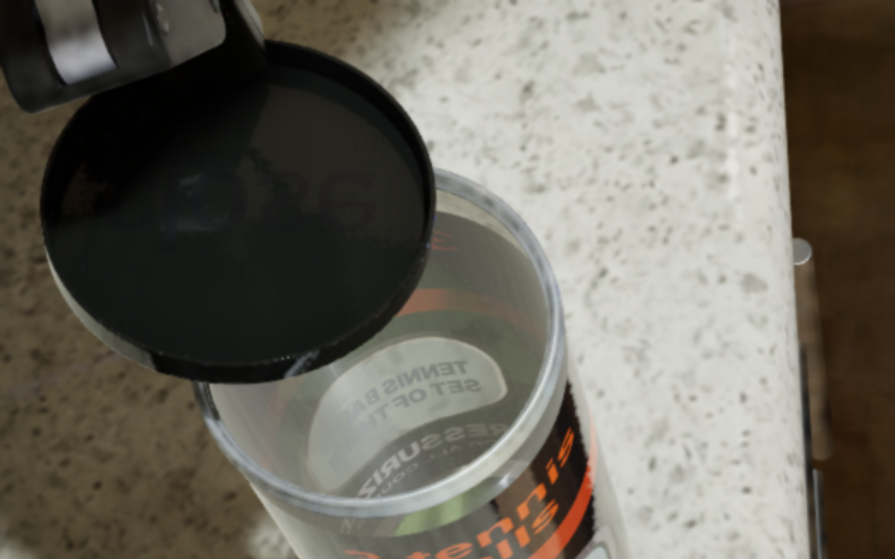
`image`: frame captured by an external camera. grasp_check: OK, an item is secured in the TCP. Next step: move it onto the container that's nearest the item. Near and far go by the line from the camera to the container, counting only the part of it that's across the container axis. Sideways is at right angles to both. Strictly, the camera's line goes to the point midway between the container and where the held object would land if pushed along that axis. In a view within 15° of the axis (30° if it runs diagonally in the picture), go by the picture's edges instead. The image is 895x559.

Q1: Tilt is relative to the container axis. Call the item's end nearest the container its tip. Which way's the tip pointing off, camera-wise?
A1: Toward the camera.
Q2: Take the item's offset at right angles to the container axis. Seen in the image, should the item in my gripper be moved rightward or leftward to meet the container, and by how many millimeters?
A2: Rightward, 13.4 mm
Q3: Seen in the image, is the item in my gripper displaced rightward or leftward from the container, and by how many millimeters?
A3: Leftward, 13.4 mm
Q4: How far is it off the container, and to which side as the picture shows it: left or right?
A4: 13.4 mm to the left
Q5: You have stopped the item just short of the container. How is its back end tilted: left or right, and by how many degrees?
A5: Right, 13°
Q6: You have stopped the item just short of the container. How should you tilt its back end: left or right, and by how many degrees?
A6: Left, 13°
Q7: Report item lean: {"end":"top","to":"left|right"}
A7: {"end":"top","to":"right"}
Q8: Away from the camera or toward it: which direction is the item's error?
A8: Away from the camera.
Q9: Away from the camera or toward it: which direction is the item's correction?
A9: Toward the camera.
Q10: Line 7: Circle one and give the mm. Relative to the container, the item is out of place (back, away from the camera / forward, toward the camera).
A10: Back, away from the camera, 24.0 mm
